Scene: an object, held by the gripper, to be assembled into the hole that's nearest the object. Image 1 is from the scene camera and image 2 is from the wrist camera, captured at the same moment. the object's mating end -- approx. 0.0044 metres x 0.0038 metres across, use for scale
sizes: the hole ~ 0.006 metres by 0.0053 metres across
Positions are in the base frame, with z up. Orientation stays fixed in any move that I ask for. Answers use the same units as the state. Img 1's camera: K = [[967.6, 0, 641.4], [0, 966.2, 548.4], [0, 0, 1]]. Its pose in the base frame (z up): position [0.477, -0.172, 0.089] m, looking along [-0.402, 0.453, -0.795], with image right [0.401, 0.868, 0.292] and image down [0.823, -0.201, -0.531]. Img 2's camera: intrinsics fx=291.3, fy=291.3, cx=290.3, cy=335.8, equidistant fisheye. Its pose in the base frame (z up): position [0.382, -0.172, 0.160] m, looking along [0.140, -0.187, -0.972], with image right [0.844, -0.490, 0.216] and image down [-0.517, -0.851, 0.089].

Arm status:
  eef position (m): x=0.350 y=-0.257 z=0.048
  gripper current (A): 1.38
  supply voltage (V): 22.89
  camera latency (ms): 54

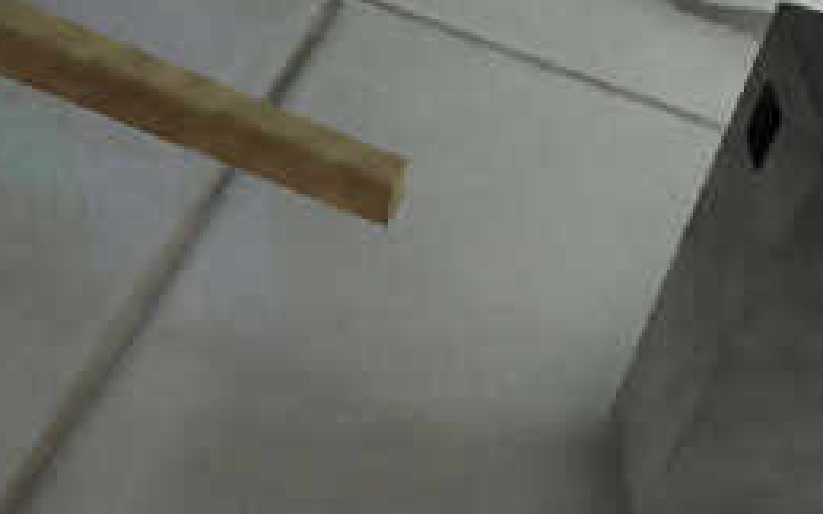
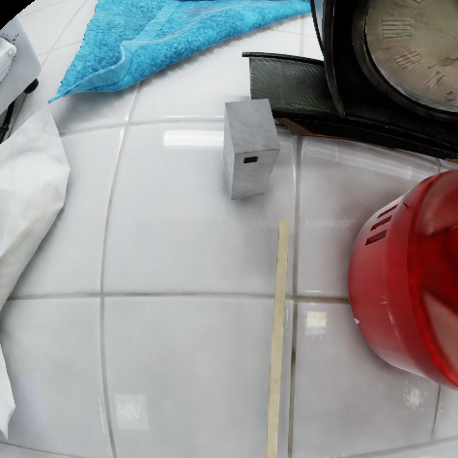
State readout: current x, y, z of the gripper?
x=0.350 y=-0.257 z=0.048
